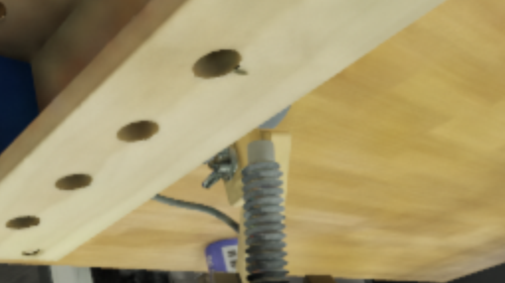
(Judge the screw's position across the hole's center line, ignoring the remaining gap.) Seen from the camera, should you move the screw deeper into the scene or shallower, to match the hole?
Deeper
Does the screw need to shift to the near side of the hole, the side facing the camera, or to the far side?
far
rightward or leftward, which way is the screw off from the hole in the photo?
rightward
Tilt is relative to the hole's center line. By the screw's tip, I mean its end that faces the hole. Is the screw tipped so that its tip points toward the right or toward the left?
Its tip points toward the right.
